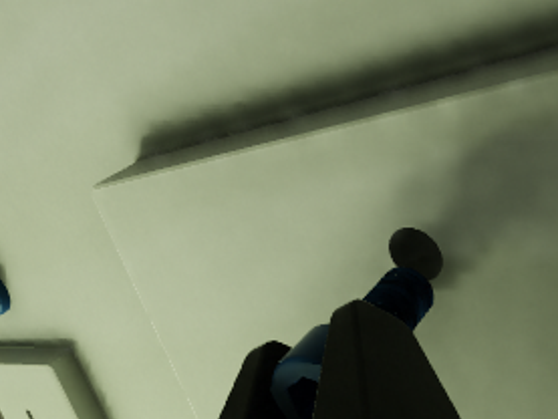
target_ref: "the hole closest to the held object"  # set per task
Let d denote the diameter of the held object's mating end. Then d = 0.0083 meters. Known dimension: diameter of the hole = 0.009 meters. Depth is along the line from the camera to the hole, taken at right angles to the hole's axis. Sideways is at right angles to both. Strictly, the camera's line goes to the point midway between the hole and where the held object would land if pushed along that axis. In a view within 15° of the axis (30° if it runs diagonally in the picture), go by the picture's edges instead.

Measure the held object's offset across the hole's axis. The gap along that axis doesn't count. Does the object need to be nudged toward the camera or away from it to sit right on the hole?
Toward it
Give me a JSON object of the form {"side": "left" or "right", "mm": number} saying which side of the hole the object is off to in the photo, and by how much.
{"side": "right", "mm": 2.8}
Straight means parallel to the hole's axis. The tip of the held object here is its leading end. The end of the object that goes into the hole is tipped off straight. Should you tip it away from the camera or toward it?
toward
